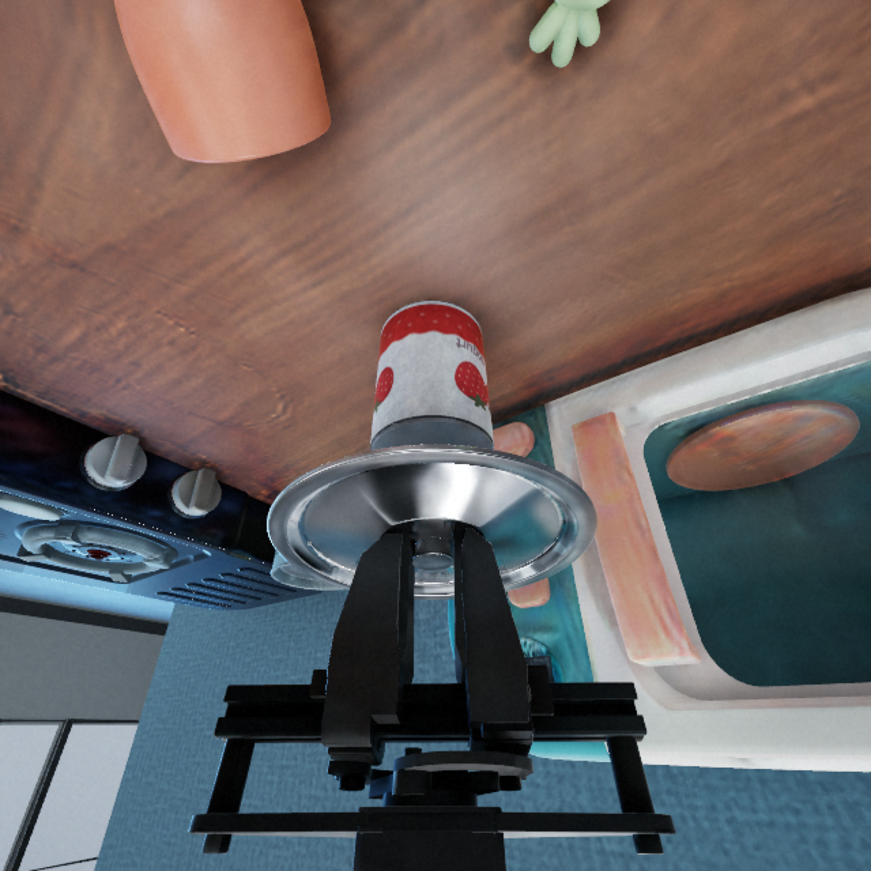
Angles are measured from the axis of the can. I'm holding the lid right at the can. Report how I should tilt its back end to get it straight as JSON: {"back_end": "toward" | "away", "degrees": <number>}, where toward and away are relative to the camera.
{"back_end": "away", "degrees": 6}
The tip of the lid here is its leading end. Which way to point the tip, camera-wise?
Toward the camera.
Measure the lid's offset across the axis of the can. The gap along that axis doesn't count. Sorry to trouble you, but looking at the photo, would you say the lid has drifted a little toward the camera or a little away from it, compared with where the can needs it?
toward
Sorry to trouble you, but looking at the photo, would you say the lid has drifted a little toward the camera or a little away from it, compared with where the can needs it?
toward
